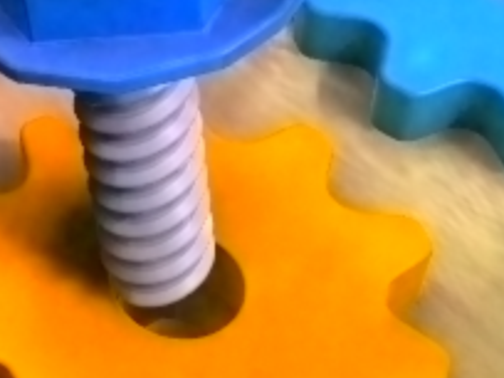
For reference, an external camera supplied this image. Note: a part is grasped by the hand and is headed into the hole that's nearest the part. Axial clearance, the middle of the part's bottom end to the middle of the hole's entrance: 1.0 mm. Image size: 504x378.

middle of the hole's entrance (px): (178, 283)
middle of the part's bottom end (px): (156, 270)
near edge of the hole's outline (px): (175, 338)
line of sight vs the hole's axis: 32.4°
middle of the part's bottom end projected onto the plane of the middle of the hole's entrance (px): (156, 275)

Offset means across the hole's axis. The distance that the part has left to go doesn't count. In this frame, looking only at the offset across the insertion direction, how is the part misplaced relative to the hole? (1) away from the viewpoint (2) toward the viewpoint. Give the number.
1

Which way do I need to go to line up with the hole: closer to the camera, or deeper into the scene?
Closer to the camera.

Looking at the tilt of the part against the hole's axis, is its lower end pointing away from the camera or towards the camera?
towards

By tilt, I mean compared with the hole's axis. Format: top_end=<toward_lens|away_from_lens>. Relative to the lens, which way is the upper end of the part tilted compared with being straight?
top_end=away_from_lens

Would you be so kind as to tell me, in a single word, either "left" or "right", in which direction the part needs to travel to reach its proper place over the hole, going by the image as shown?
right

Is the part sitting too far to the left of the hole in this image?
Yes

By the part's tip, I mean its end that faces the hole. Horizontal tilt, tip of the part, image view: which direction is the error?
Right

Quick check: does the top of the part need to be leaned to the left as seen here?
No.
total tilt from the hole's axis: 7.0°
